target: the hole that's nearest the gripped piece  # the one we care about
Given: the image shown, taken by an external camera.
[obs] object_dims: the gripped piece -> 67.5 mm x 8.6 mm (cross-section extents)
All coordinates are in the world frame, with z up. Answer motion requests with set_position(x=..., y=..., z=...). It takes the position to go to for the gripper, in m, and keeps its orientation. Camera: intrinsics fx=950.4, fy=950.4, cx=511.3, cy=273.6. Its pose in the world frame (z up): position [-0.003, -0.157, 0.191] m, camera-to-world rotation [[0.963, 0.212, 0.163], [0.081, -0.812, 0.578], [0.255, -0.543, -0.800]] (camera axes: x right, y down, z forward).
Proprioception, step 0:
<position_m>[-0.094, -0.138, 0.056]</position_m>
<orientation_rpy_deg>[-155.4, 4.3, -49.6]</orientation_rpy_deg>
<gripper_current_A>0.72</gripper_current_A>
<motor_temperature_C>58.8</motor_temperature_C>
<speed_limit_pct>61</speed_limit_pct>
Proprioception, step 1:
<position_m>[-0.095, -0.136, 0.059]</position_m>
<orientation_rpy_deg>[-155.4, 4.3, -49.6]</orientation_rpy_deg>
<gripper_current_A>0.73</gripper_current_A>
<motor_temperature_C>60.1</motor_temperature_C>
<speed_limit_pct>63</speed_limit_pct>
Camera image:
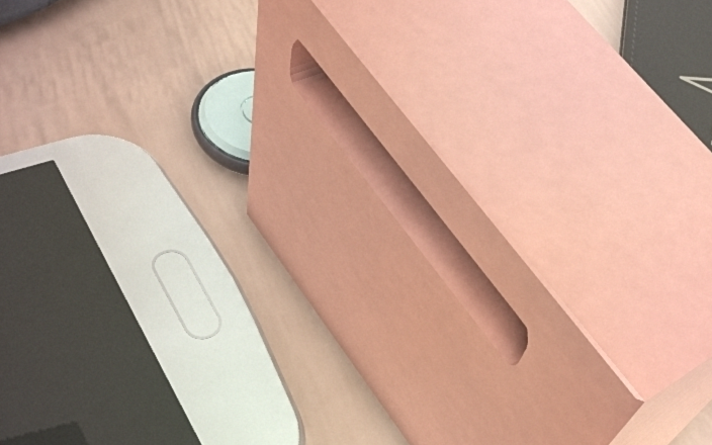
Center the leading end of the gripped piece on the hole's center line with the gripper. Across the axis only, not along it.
set_position(x=-0.096, y=-0.135, z=0.063)
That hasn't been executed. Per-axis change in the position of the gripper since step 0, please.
[-0.001, 0.002, 0.003]
